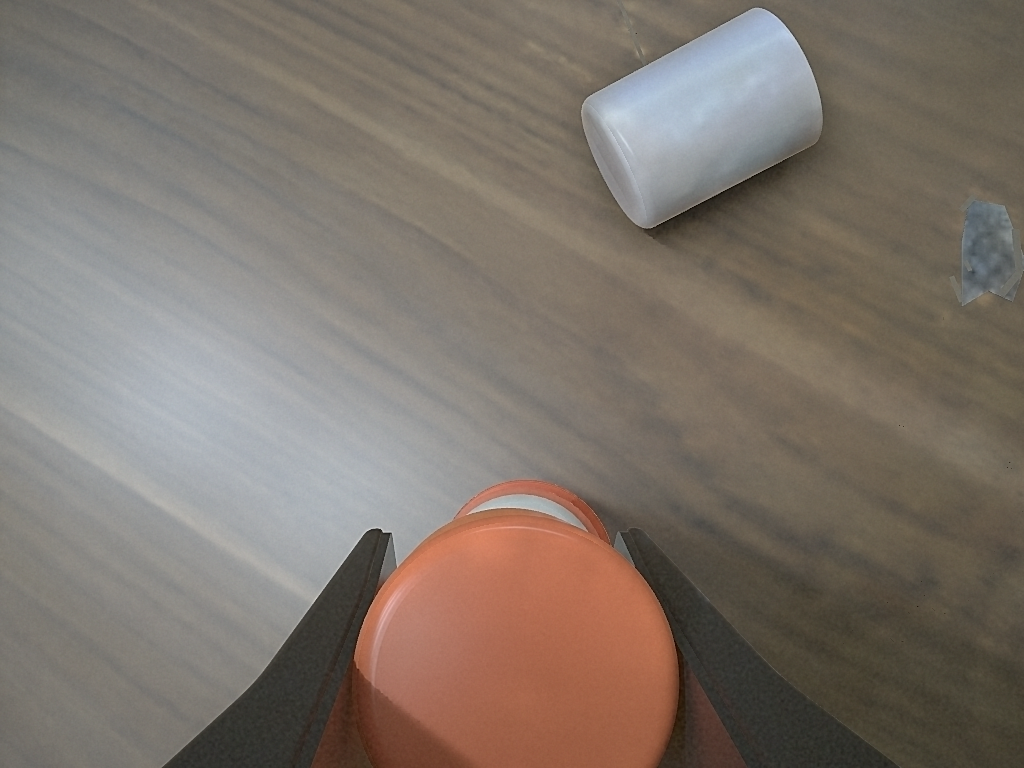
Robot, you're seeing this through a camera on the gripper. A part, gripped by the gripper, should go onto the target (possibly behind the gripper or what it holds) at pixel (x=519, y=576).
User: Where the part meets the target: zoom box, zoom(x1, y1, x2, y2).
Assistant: zoom(330, 278, 820, 768)
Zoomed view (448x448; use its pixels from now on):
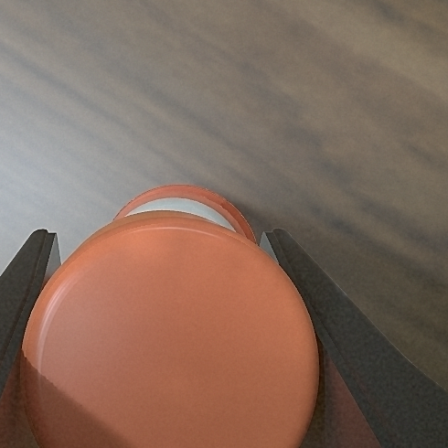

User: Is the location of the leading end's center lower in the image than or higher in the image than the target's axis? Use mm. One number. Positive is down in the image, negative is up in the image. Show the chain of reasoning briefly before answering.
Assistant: Leading end at [163, 328], target at [173, 273]
Gap along the axis ≈ 30.3 mm
Pushed straight on, it lands at [177, 299]
Its miss has a component of 26.5 px down in the image
Scale that way ≈ 6.76 px/mm
Offset = 26.5 / 6.76 = 3.9 mm
Answer: 3.9

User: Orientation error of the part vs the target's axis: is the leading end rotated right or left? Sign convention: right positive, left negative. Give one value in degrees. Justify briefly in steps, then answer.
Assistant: Leading end at [163, 328]
20 mm back along its center line: [169, 362]
If it were straight, that would be at [147, 359]
The difference has a component of 21.5 px right
At about 10.68 px/mm, that's 21.5 / 10.68 = 2.0 mm
Its tail end leans asin(2.0 / 20) = 6° that way, so its leading end points left
Answer: -6

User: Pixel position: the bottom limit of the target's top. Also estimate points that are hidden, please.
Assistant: [173, 350]

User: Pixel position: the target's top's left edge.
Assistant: [98, 272]

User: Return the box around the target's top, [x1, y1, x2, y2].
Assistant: [99, 198, 248, 349]

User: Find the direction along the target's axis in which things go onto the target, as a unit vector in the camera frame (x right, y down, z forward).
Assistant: [0.07, 0.12, 0.99]

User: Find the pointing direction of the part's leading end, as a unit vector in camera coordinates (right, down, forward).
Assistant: [-0.03, 0.11, 0.99]
